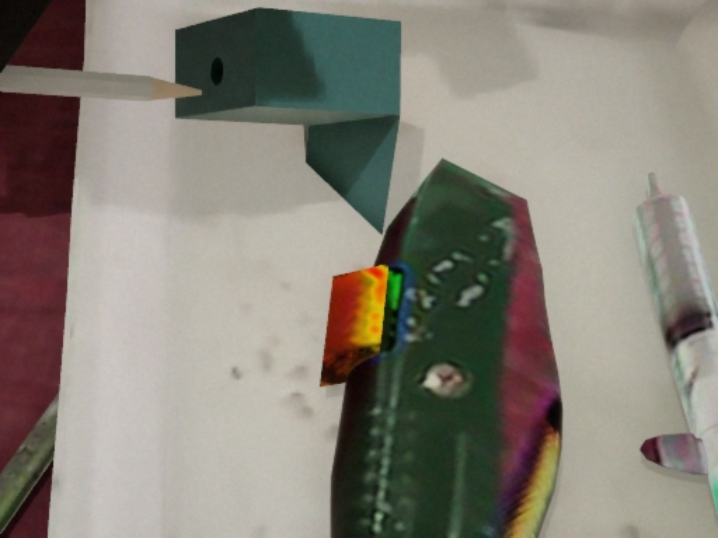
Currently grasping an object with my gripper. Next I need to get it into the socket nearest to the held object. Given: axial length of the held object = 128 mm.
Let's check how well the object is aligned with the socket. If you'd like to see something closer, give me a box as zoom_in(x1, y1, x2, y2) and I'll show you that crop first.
zoom_in(100, 20, 250, 170)
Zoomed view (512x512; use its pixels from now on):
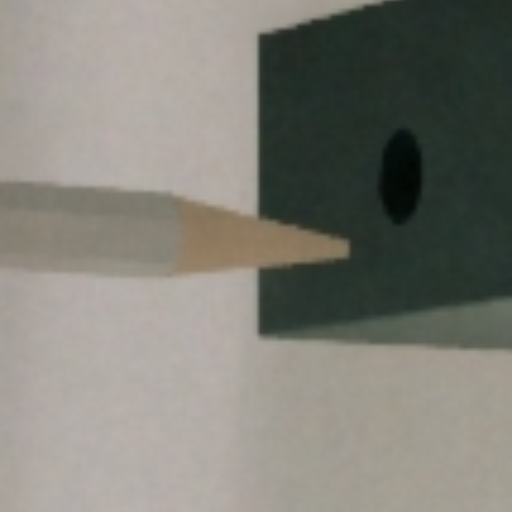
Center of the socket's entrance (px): [400, 176]
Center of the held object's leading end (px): [346, 249]
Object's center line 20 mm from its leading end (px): [87, 230]
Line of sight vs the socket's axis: 64°
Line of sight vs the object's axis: 65°
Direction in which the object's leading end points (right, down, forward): [0.85, 0.00, 0.52]
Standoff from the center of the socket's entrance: 2.5 mm
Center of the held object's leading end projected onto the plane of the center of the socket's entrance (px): [378, 251]
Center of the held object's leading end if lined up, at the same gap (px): [368, 174]
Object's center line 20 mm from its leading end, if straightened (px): [88, 233]

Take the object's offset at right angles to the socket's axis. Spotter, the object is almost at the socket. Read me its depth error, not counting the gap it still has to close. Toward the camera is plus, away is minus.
-3.0 mm

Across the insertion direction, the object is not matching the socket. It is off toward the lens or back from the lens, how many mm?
Back from the lens, 3.0 mm.

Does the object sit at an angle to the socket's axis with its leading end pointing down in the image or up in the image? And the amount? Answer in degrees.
0°
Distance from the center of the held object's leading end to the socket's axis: 6.2 mm
